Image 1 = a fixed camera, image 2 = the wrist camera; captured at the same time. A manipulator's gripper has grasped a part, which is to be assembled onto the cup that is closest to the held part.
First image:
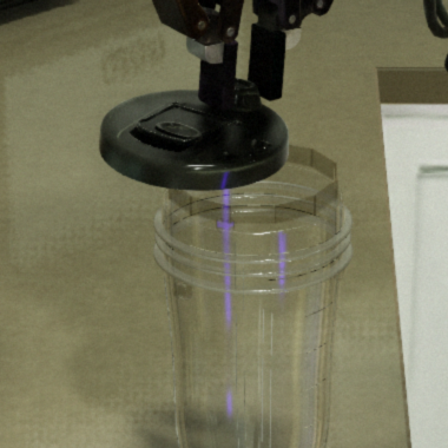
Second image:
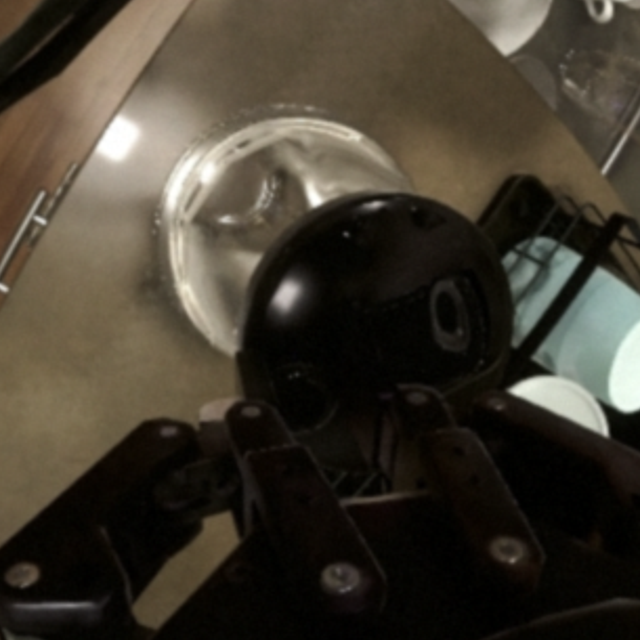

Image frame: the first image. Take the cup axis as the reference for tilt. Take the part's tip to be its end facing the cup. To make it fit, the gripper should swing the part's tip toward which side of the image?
Right
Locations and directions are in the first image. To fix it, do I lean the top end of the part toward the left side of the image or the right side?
Left side
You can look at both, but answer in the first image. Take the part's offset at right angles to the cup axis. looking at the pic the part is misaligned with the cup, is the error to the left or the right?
to the left
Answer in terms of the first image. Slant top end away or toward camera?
away
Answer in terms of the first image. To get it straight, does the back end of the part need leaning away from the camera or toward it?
Away from the camera
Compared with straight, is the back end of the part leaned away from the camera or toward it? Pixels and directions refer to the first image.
Toward the camera
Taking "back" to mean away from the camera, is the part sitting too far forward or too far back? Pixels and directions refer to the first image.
too far back
